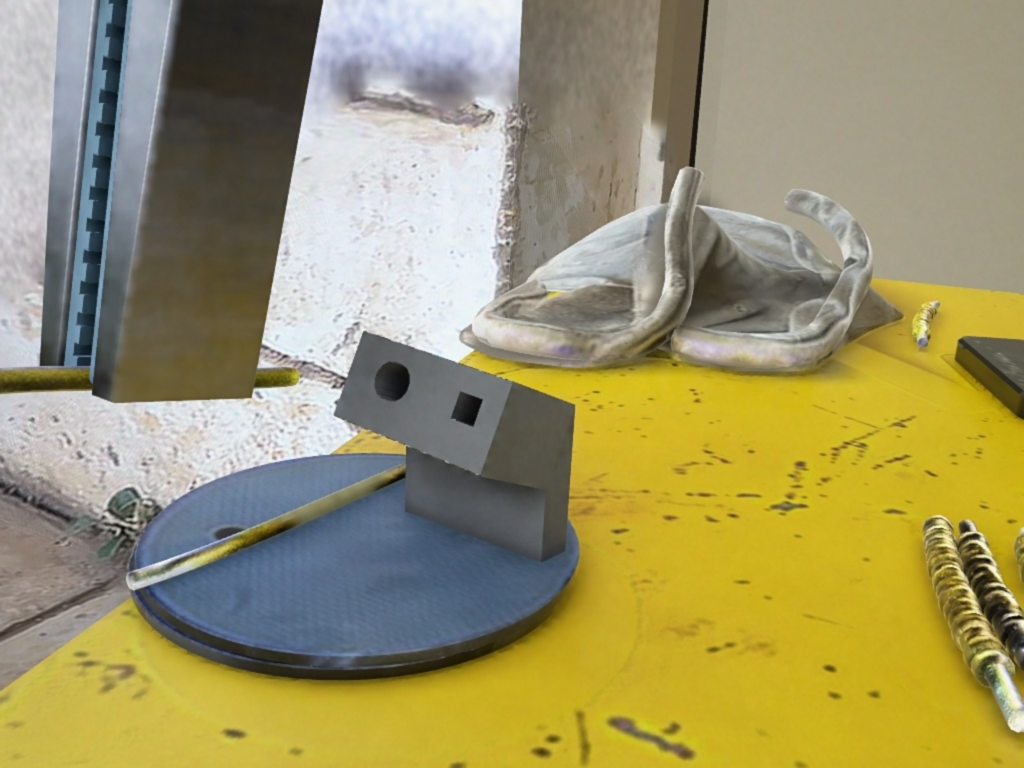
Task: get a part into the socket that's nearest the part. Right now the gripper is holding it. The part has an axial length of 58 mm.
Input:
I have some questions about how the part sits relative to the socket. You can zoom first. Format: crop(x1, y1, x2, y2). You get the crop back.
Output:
crop(230, 300, 450, 520)
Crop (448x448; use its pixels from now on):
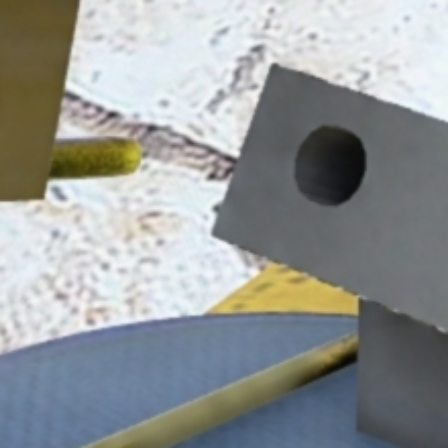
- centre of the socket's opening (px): (329, 165)
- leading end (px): (131, 155)
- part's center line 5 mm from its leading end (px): (86, 155)
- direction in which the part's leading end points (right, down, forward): [0.54, -0.02, 0.84]
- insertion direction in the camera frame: [0.49, 0.18, 0.85]
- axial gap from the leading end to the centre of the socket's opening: 20.3 mm
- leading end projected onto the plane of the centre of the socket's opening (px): (280, 197)
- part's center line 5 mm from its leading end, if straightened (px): (89, 143)
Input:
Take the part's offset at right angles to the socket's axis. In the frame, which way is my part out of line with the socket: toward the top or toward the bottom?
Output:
bottom
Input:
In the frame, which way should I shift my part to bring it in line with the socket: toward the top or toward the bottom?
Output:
top
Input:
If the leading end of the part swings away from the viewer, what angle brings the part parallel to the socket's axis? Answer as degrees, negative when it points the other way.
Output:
0
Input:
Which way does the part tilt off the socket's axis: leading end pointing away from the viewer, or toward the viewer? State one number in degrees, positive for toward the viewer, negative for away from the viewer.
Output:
0
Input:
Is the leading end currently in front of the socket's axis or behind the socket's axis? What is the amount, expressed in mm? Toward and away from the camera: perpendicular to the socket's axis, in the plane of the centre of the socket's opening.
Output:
4.4 mm behind
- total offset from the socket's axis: 5.9 mm
